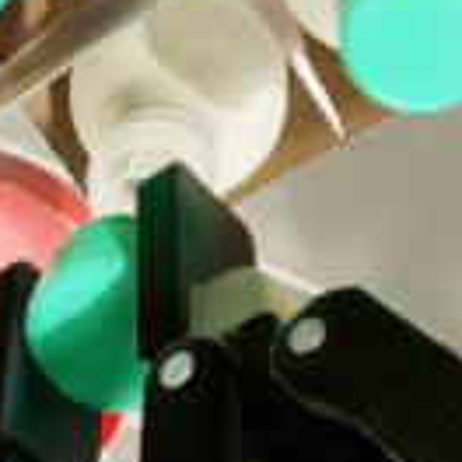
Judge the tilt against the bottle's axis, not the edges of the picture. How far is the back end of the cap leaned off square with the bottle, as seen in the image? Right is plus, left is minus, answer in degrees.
-3.9°

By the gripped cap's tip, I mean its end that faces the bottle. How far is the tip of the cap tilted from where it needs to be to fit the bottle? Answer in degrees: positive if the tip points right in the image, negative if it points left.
+3.9°
